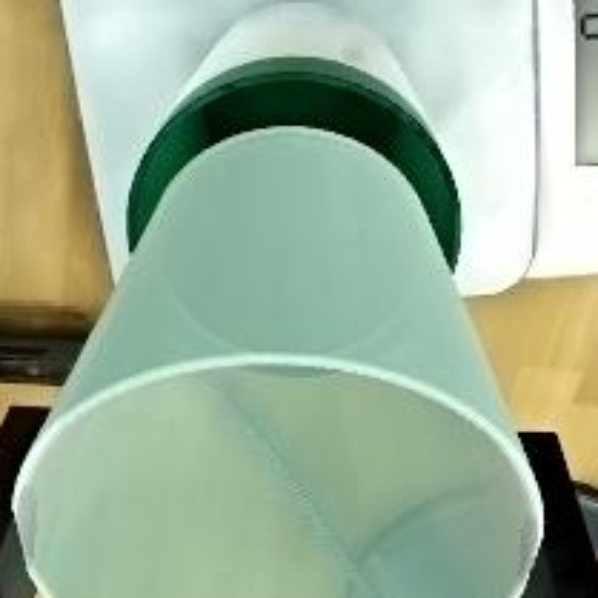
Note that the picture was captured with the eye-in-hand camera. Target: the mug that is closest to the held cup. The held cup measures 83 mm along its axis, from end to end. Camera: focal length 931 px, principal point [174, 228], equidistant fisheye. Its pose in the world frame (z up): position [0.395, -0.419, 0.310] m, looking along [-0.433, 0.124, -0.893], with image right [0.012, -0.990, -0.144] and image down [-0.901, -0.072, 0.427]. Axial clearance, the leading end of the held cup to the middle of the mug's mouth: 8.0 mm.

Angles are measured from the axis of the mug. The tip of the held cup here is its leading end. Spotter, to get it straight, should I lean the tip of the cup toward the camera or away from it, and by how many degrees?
Away from the camera, 6.0°
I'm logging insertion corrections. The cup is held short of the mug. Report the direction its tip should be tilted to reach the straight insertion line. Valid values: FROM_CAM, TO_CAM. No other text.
FROM_CAM
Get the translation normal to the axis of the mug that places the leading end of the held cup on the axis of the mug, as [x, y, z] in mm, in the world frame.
[-1.0, -0.4, 0.0]
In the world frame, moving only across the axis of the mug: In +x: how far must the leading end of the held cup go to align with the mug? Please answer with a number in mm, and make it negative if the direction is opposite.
-1.0
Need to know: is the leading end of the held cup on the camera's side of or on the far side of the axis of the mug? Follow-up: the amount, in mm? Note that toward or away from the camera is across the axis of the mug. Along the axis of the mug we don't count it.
1.0 mm to the camera's side
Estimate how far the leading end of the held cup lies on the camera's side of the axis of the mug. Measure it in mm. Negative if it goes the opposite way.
1.0
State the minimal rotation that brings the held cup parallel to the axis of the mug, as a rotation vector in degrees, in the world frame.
[-1, 6, 0]
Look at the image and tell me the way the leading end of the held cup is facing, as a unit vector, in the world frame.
[0.10, 0.02, -0.99]
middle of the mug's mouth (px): [293, 237]
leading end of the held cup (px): [290, 249]
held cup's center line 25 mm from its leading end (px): [287, 321]
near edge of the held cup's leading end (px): [298, 123]
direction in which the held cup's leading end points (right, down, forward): [0.13, -0.52, 0.85]
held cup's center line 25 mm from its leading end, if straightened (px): [286, 309]
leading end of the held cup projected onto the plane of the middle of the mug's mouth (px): [291, 233]
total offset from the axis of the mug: 1.1 mm
